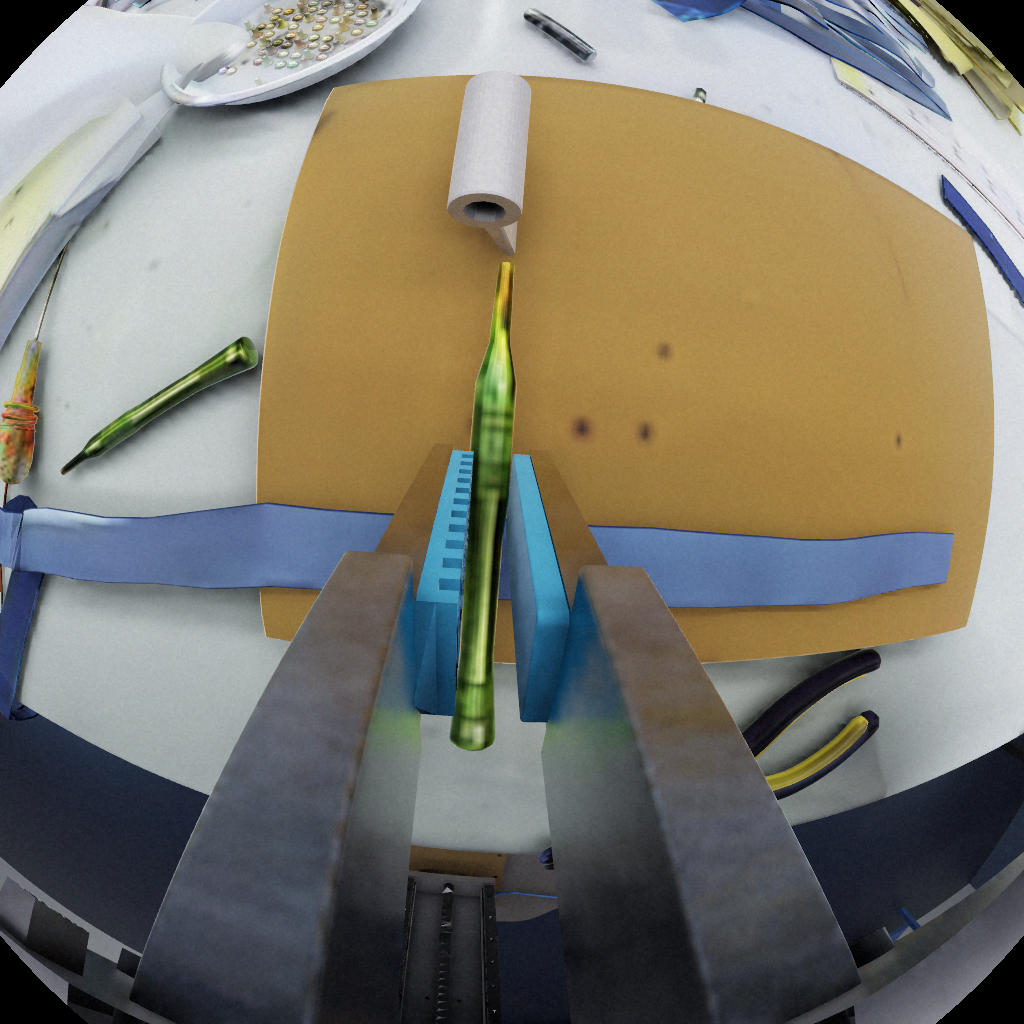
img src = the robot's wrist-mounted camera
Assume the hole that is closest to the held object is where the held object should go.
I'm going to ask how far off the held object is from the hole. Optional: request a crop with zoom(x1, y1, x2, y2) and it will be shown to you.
zoom(380, 160, 640, 420)
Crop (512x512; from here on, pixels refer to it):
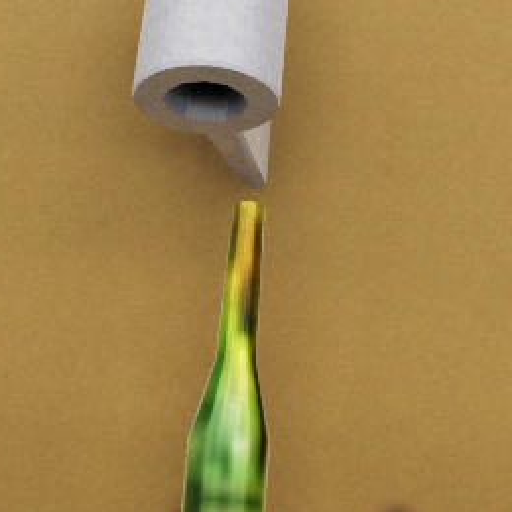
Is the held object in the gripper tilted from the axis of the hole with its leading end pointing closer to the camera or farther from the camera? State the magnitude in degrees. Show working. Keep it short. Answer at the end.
If it were straight, the held object would be seen about 66° from end-on
It's seen about 65° from end-on
Its tail end leans 66 - 65 = 1° closer to the camera, so its leading end points farther from the camera
Answer: farther, 1°
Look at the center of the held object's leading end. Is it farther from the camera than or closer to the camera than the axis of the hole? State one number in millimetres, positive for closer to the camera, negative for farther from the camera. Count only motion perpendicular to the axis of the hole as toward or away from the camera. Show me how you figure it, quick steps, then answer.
Leading end at (249, 207), hole at (205, 102)
Gap along the axis ≈ 12.8 mm
Pushed straight in, it lands at (257, 103)
Its miss has a component of 2.1 px closer to the camera
Scale that way ≈ 4.45 px/mm
Offset = 2.1 / 4.45 = 0.5 mm
Answer: 0.5
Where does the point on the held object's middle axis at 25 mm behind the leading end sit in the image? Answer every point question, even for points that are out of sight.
(229, 439)
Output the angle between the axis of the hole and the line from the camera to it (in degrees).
60°
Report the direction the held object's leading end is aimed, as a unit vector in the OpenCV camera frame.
[0.08, -0.99, -0.11]
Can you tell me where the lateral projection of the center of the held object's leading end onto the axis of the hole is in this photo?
(195, 205)
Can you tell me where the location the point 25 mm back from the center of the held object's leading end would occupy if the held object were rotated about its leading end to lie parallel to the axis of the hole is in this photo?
(232, 440)
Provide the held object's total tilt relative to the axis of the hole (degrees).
1°
